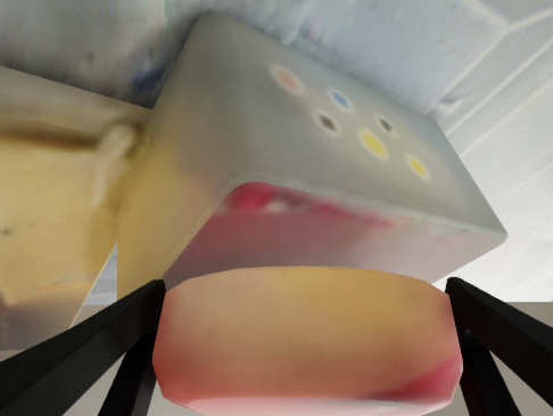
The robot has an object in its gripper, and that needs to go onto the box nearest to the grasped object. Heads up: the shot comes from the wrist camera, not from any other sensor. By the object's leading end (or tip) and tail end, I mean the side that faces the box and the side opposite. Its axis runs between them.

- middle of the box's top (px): (327, 282)
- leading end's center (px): (305, 336)
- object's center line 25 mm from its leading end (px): (305, 407)
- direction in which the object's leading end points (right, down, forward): [0.02, -0.83, 0.55]
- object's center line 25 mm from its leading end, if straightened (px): (323, 405)
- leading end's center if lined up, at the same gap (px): (340, 323)
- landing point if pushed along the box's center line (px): (295, 295)
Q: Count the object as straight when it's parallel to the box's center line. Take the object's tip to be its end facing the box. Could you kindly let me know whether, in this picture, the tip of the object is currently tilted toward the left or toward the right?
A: The tip is tilted toward the right.
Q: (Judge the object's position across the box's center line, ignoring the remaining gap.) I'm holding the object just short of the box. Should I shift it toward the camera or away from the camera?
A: I should shift it toward the camera.
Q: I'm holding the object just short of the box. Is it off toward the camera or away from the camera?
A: It's off away from the camera.
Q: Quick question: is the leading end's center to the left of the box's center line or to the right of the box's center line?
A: left
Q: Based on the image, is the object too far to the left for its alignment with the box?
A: Yes
